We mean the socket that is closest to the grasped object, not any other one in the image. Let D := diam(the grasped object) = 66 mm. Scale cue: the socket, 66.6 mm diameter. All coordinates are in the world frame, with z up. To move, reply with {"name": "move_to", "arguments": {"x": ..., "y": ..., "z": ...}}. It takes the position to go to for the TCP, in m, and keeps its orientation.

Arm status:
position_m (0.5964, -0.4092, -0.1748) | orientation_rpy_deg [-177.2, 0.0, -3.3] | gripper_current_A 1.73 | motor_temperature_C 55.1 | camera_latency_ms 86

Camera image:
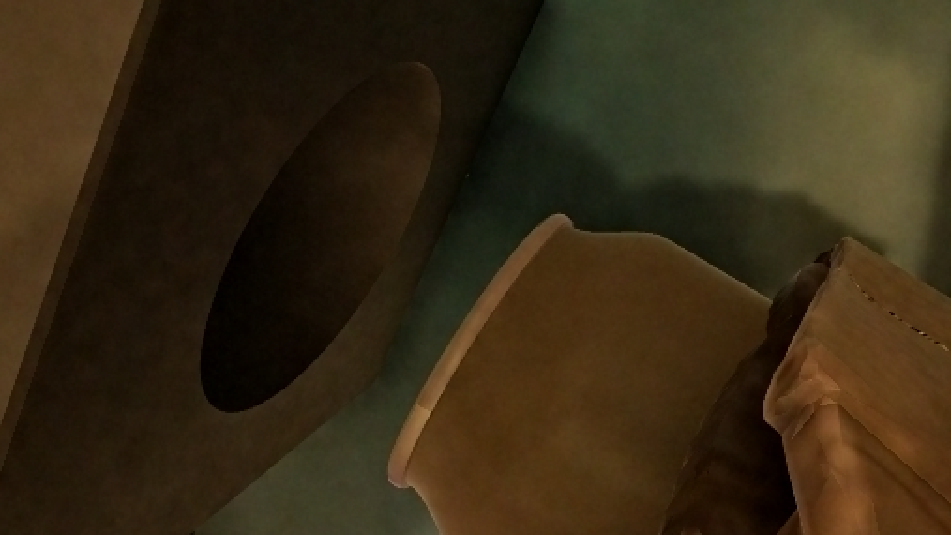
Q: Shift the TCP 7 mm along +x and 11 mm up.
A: {"name": "move_to", "arguments": {"x": 0.6034, "y": -0.4092, "z": -0.1638}}
